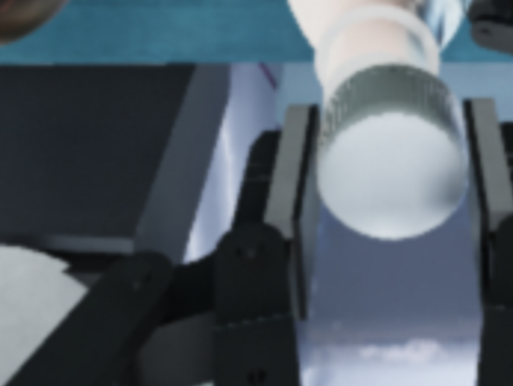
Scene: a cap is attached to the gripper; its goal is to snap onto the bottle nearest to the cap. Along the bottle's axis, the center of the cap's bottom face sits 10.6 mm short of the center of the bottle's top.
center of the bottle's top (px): x=376, y=98
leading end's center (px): x=392, y=125
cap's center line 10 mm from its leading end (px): x=392, y=154
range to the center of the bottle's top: 23.2 cm
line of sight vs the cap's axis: 35°
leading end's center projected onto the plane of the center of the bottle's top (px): x=392, y=97

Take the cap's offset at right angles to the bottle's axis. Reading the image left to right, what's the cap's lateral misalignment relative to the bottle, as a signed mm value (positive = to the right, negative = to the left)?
+3.9 mm

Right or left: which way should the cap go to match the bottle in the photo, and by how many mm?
Left, 3.9 mm

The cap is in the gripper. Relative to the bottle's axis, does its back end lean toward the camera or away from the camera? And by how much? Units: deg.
1° toward

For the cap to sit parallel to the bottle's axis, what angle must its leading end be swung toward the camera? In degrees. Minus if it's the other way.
+1
